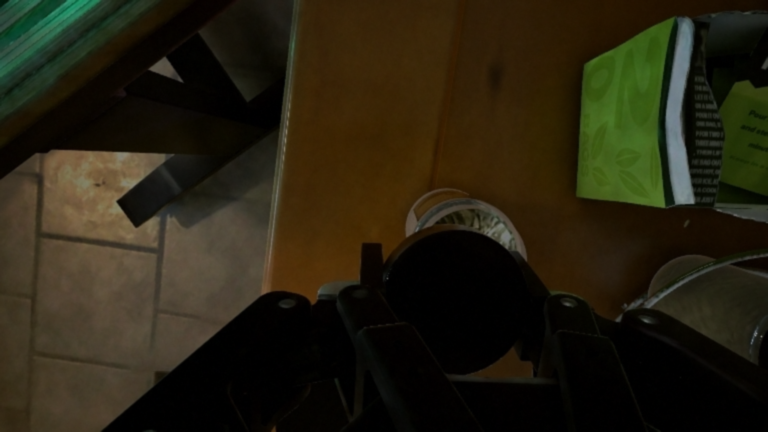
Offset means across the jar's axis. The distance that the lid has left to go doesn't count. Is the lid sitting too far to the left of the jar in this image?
Yes

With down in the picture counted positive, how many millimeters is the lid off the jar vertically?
5.0 mm

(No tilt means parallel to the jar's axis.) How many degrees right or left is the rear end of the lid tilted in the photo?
6° right.

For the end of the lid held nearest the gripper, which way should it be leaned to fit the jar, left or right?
left

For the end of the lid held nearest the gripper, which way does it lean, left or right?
right
